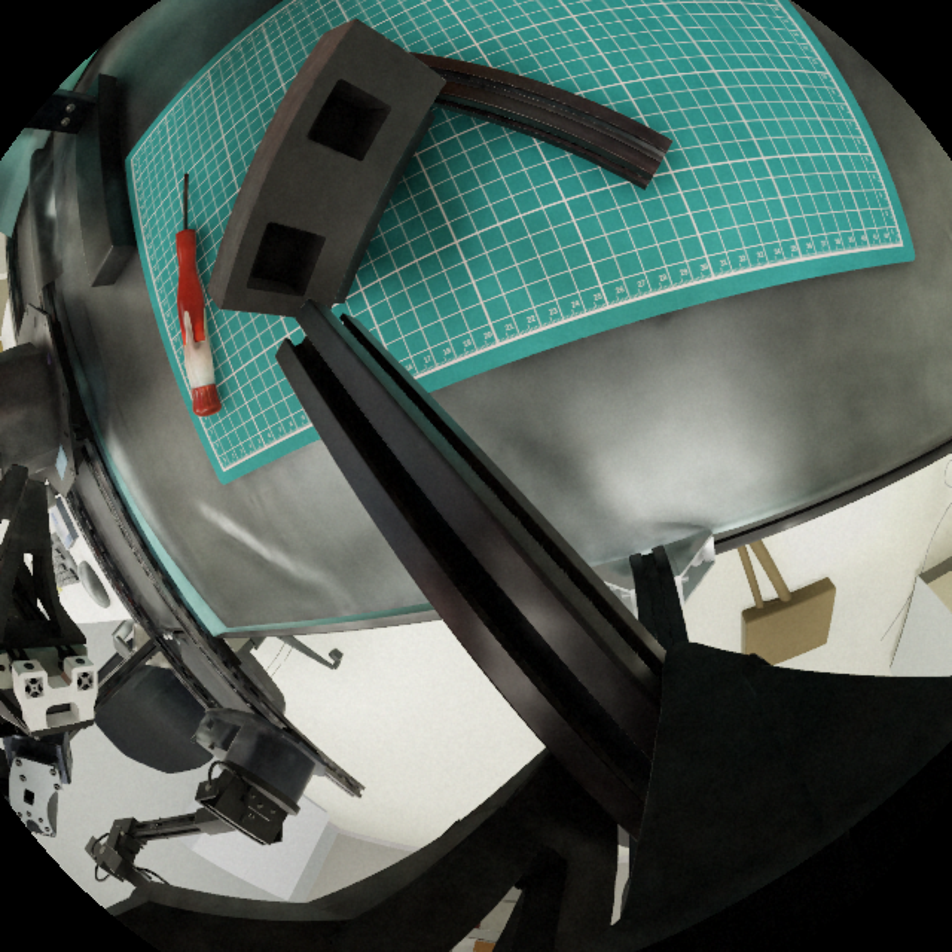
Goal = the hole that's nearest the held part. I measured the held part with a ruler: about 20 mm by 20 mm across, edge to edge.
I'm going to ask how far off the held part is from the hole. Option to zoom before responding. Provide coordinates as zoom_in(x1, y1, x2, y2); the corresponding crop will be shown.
zoom_in(140, 160, 600, 620)
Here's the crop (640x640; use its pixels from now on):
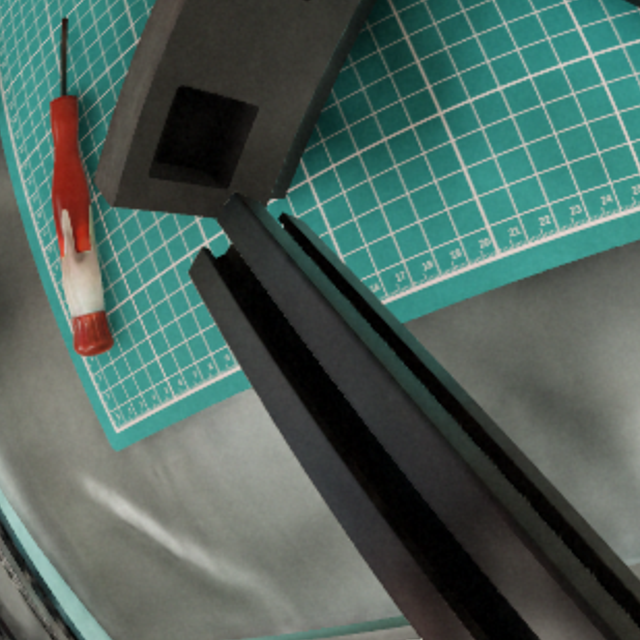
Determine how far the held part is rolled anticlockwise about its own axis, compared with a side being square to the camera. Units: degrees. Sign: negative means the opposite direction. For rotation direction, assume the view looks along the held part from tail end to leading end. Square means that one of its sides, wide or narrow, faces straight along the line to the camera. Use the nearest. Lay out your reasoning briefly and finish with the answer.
Across its leading end, its midline runs from [225, 286] to [271, 207]
Square to the camera, that would run from [210, 276] to [285, 218]
So it's rolled about 27° anticlockwise
So: 27
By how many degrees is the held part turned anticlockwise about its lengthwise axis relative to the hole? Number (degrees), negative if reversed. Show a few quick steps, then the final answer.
Across its leading end, its midline runs from [225, 286] to [271, 207]
Matched to the hole, that would run from [231, 287] to [264, 204]
So it's rolled about 10° clockwise
So: -10
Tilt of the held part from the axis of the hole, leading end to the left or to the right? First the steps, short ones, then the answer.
Leading end at [247, 247]
50 mm back along its center line: [364, 399]
If it were straight, that would be at [391, 376]
The difference has a component of 33.2 px to the left
At about 6.19 px/mm, that's 33.2 / 6.19 = 5.4 mm
Its tail end leans asin(5.4 / 50) = 6° that way, so its leading end points to the right
So: Right
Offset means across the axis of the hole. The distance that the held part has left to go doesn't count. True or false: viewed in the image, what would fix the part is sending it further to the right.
True
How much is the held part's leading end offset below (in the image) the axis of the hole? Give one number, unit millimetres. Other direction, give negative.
16.3
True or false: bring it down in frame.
False
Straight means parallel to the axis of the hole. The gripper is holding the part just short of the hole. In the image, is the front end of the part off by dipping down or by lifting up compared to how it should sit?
up
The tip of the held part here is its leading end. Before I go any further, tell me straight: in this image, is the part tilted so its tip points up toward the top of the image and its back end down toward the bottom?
Yes
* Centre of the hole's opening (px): [204, 139]
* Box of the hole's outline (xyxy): [147, 84, 260, 190]
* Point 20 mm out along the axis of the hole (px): [237, 161]
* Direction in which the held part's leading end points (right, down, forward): [-0.60, -0.68, 0.41]
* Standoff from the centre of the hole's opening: 26.8 mm
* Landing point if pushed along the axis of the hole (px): [202, 206]
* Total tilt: 6°
